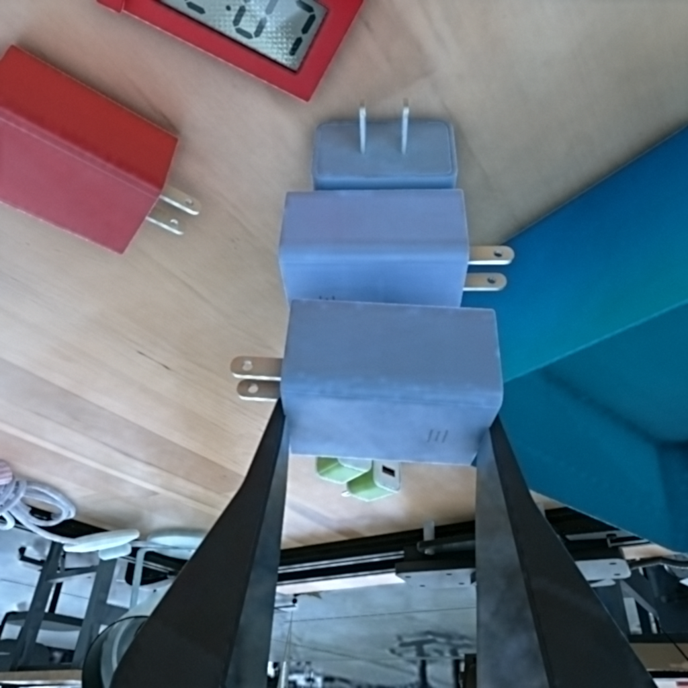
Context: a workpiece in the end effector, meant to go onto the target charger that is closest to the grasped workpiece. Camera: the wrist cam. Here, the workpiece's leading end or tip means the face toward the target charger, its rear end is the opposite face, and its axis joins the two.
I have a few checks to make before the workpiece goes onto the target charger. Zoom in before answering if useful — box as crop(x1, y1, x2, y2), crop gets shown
crop(220, 180, 570, 530)
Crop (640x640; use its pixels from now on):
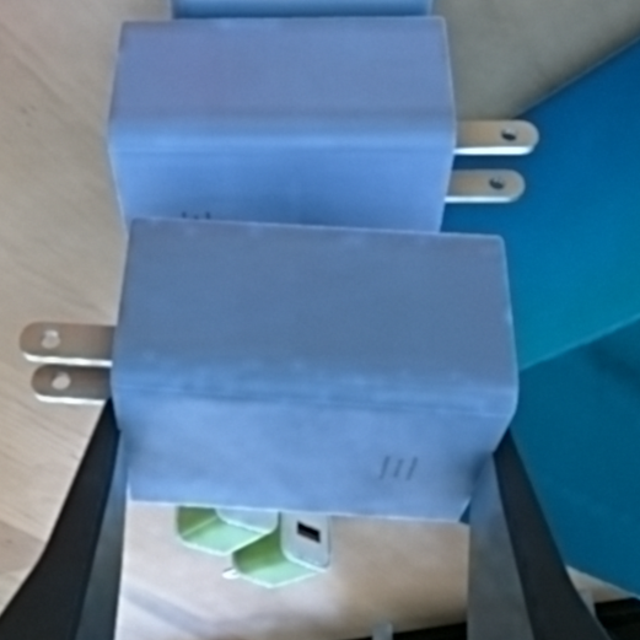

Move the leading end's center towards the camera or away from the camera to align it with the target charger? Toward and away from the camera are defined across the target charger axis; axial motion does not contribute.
Towards

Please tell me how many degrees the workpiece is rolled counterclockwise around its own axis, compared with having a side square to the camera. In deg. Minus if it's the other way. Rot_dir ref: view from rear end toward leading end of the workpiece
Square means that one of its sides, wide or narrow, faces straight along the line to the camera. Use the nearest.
-4

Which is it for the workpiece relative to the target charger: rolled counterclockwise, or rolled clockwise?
Clockwise

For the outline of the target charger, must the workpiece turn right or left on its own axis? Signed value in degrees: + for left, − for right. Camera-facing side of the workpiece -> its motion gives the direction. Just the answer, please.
4

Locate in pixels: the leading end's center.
[305, 299]

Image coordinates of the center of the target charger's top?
[280, 227]

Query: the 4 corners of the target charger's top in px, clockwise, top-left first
[104, 142], [458, 140], [428, 298], [137, 296]

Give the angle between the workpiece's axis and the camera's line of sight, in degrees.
56

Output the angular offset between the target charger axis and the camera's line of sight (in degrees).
52

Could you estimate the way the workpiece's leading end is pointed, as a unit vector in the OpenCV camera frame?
[0.06, -0.83, 0.55]

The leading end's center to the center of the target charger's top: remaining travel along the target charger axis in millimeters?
14.2 mm

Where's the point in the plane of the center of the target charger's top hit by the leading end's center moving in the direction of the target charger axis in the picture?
[305, 230]

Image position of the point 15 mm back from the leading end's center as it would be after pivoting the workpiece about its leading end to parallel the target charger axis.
[305, 380]

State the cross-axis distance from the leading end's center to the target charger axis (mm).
4.3
